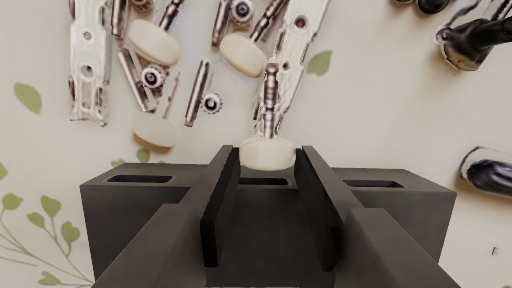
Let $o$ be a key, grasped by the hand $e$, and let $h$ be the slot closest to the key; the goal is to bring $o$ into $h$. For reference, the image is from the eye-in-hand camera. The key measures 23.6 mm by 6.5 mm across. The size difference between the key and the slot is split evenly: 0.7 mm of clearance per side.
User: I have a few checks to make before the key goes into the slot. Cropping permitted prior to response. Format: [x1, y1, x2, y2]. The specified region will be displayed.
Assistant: [180, 20, 380, 220]
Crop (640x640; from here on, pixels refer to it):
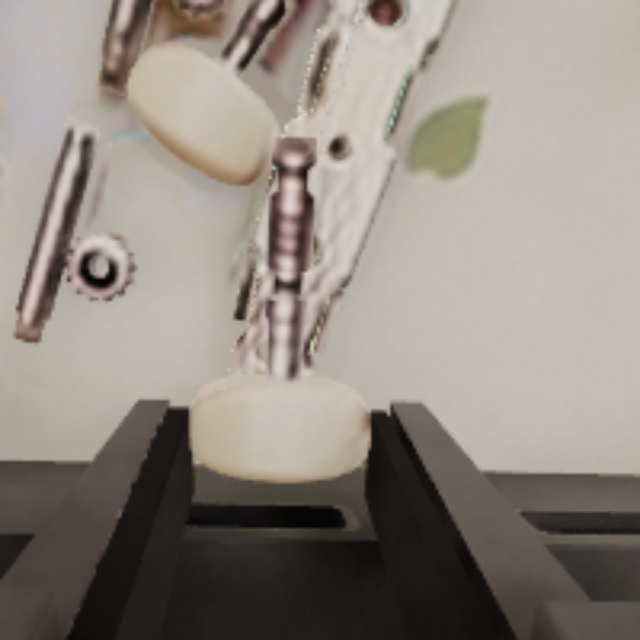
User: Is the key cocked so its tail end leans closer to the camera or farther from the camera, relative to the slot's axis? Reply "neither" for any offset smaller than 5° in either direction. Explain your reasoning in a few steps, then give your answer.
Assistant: If it were straight, the key would be seen about 71° from end-on
It's seen about 64° from end-on
Its tail end leans 71 - 64 = 7° closer to the camera, so its leading end points farther from the camera
Final answer: closer
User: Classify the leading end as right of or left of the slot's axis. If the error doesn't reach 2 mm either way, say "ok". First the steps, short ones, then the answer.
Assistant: Leading end at (277, 475), slot at (253, 515)
Gap along the axis ≈ 6.1 mm
Pushed straight in, it lands at (275, 518)
Its miss has a component of 22.1 px right
Scale that way ≈ 7.38 px/mm
Offset = 22.1 / 7.38 = 3.0 mm
Final answer: right
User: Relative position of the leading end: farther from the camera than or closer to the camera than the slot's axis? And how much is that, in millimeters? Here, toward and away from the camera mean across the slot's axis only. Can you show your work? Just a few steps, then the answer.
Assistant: Leading end at (277, 475), slot at (253, 515)
Gap along the axis ≈ 6.1 mm
Pushed straight in, it lands at (275, 518)
Its miss has a component of 1.2 px closer to the camera
Scale that way ≈ 2.92 px/mm
Offset = 1.2 / 2.92 = 0.4 mm
Final answer: closer, 0.4 mm
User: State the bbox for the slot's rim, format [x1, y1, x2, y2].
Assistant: [157, 502, 349, 529]
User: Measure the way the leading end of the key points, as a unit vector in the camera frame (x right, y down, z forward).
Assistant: [-0.02, 0.95, 0.32]
